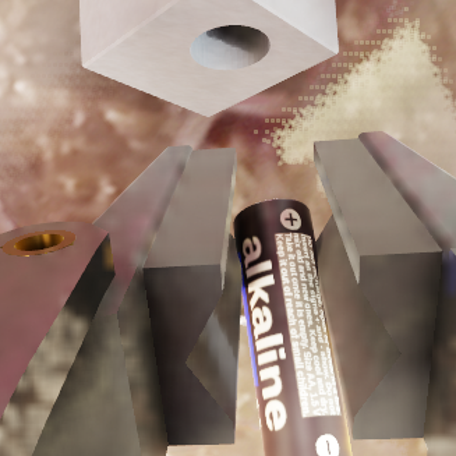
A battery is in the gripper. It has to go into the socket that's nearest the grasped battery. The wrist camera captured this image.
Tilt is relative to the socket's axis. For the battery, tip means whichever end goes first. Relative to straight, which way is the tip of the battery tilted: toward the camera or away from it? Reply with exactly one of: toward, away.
away
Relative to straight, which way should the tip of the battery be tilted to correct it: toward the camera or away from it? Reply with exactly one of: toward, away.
toward
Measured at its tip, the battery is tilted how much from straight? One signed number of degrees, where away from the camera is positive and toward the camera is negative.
+10°
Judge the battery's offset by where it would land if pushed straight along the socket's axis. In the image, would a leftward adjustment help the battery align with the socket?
Yes
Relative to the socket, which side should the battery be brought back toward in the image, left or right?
Left
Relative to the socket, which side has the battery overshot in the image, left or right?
Right
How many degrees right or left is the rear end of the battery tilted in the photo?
4° right.
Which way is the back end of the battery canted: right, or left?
It's canted right.
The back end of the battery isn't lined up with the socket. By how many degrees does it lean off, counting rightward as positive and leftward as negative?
+4°
